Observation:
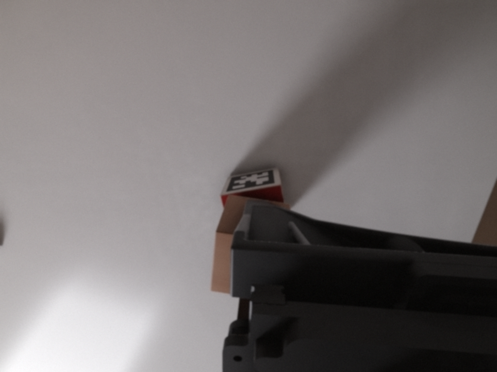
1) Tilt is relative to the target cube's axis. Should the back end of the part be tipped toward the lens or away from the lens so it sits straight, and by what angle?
Toward the lens, 4°
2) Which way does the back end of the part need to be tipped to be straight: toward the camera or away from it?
The back end needs to be tipped toward the camera.
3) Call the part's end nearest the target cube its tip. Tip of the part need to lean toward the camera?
No
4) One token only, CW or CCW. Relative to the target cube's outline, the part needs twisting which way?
CCW
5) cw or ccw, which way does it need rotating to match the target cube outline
ccw
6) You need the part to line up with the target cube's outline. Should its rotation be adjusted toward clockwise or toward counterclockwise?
It should be adjusted toward counterclockwise.
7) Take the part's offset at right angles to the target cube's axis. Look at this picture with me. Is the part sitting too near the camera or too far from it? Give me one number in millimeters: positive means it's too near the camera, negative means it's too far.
-3.7 mm
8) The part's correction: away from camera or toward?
Toward the camera.
